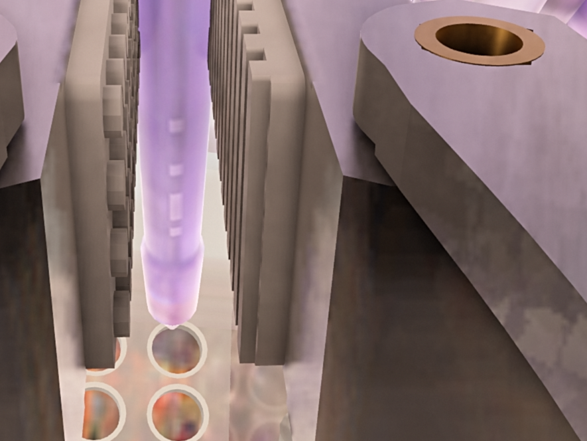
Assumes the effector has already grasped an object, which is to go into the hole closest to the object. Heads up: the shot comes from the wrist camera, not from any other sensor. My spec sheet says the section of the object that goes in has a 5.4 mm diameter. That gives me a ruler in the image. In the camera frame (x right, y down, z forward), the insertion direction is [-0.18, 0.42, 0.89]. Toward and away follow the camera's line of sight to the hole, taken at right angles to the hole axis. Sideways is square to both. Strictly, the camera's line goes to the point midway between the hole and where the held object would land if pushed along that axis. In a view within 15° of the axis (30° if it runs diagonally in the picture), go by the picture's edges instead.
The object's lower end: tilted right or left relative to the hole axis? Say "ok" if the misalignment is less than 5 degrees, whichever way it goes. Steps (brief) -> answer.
Lower end at (172, 326)
50 mm back along its center line: (172, 233)
If it were straight, that would be at (215, 235)
The difference has a component of 39.2 px left
At about 5.78 px/mm, that's 39.2 / 5.78 = 6.8 mm
Its tail end leans asin(6.8 / 50) = 8° that way, so its lower end points right
Answer: right
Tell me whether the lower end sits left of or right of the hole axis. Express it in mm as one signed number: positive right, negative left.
-3.2
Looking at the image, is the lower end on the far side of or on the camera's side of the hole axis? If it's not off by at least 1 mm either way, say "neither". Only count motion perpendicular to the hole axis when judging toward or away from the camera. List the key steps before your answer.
Lower end at (172, 326), hole at (177, 348)
Gap along the axis ≈ 6.3 mm
Pushed straight in, it lands at (167, 335)
Its miss has a component of 7.3 px away from the camera
Scale that way ≈ 4.22 px/mm
Offset = 7.3 / 4.22 = 1.7 mm
Answer: far side
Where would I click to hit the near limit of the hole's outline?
(166, 370)
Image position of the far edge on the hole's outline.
(188, 326)
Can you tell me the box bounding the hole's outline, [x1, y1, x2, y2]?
[152, 323, 202, 373]
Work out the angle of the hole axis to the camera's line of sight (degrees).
19 degrees
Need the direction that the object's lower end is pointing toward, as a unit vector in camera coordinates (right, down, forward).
[-0.04, 0.43, 0.90]
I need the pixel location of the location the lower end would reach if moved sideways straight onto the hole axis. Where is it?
(181, 339)
